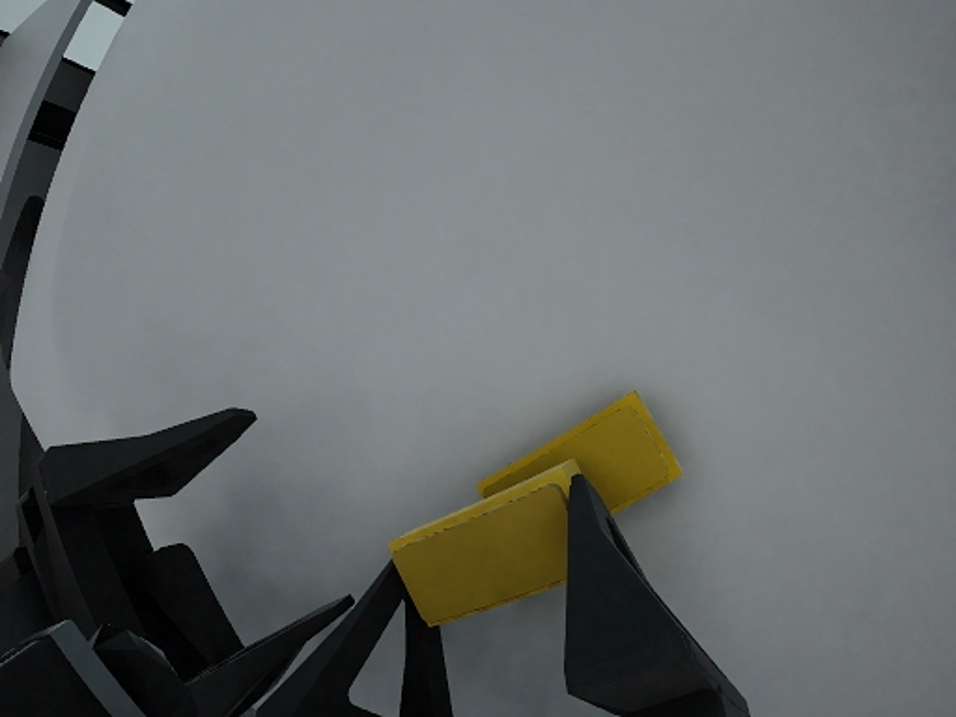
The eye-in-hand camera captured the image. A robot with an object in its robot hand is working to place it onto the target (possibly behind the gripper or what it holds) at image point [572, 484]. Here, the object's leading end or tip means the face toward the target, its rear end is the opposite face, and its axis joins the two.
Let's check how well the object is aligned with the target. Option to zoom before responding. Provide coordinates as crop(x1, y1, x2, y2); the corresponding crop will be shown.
crop(270, 287, 700, 717)
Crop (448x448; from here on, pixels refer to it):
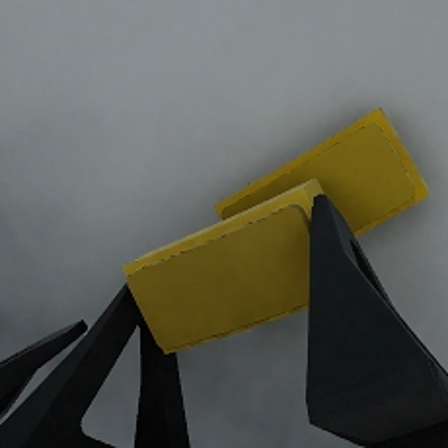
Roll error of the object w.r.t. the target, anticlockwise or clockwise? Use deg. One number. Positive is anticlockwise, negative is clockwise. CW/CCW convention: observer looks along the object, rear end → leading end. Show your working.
Across its leading end, its midline runs from (227, 218) to (269, 304)
Matched to the target, that would run from (224, 220) to (272, 303)
So it's rolled about 4° clockwise
Answer: -4
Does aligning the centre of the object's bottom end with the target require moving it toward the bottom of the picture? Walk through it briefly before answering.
Leading end at (248, 262), target at (314, 205)
Gap along the axis ≈ 2.4 mm
Pushed straight on, it lands at (251, 260)
Its miss has a component of 58.5 px toward the bottom of the picture
Scale that way ≈ 3.04 px/mm
Offset = 58.5 / 3.04 = 19.2 mm
Answer: no
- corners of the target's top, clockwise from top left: (216, 211), (375, 118), (420, 196), (256, 282)
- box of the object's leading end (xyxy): [149, 177, 360, 331]
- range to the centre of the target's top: 16.0 cm
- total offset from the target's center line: 28.0 mm
